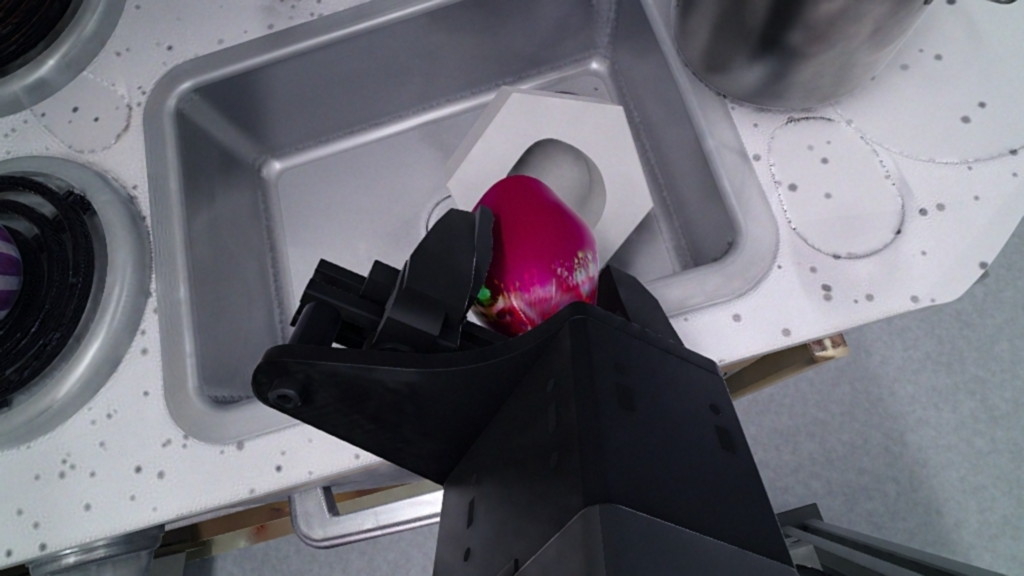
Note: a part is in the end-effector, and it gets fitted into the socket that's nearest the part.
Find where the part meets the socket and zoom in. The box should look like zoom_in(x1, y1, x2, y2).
zoom_in(330, 50, 720, 440)
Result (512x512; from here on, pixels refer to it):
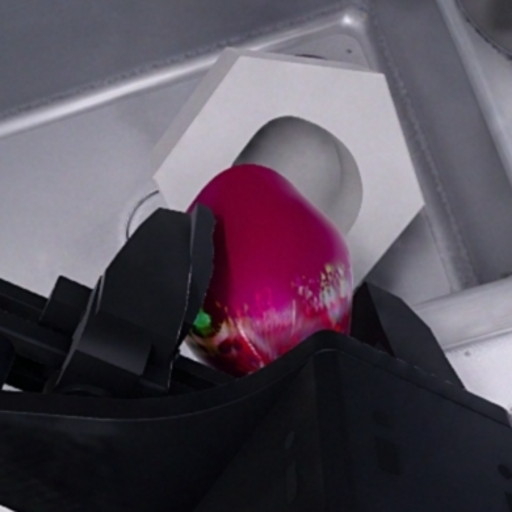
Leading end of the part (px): (257, 254)
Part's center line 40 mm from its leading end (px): (262, 359)
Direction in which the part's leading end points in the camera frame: [0.00, -0.54, 0.84]
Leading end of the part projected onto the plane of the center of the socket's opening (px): (225, 188)

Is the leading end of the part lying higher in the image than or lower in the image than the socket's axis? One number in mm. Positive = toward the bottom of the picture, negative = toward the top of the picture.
-2

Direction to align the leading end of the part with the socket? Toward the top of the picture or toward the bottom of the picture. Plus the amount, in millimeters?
Down, 2 mm

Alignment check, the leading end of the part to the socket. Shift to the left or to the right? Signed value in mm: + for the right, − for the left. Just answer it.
21

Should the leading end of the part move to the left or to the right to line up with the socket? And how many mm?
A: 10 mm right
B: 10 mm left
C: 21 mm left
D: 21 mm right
D

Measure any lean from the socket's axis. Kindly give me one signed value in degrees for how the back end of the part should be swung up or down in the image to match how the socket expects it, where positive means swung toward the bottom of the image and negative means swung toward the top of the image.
-10°

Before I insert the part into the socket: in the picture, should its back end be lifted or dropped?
Lifted
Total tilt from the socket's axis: 13 deg
